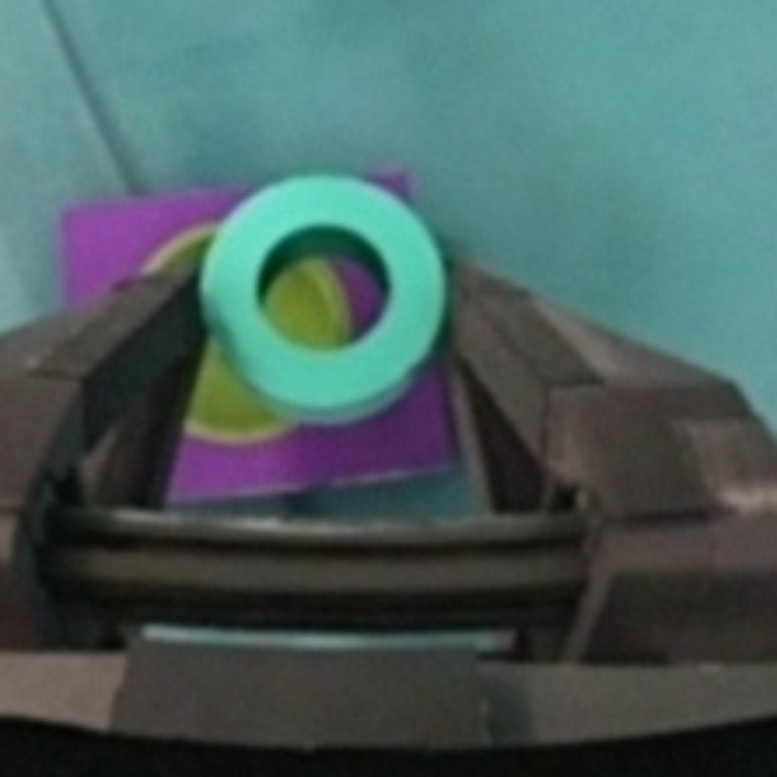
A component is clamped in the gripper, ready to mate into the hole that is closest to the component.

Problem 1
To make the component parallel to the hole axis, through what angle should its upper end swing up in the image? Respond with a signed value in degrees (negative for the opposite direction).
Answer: -4

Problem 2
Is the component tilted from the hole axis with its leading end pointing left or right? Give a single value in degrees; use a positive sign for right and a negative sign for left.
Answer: 0

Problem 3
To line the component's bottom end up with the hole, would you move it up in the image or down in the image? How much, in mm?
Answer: 1.4 mm up

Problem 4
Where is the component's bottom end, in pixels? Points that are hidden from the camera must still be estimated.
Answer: (324,315)

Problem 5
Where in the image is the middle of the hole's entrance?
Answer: (235,328)

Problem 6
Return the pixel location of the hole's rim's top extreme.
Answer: (238,232)

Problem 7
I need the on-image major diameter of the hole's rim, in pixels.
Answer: 202

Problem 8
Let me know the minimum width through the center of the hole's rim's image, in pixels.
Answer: 195

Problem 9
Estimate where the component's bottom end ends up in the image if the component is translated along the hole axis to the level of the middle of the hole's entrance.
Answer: (325,336)
